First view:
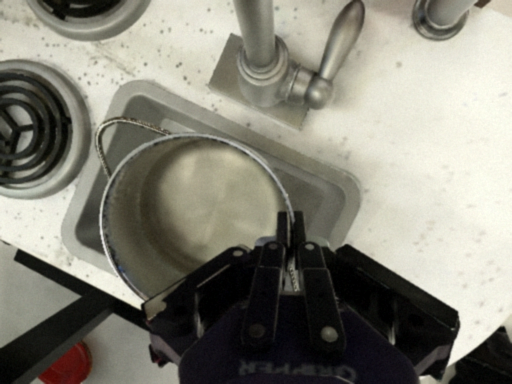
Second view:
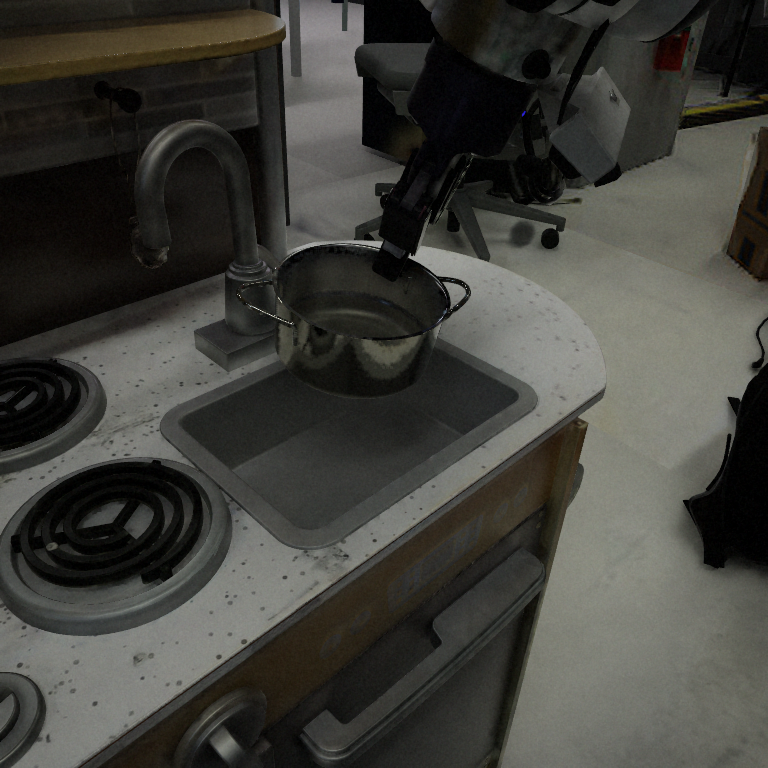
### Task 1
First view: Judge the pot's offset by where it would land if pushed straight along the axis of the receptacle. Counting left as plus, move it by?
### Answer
18.1 mm
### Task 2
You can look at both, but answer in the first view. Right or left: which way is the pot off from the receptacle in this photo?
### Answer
It's off to the right.
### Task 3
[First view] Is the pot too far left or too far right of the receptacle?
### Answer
right
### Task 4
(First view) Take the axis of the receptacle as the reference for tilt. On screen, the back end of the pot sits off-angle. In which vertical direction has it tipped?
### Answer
Down
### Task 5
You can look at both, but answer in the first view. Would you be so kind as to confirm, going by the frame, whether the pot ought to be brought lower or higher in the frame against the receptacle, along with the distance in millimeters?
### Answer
Lower, 12.3 mm
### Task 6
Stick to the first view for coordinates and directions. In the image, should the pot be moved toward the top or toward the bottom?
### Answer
Bottom
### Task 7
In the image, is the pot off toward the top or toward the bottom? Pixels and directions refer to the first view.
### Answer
Top
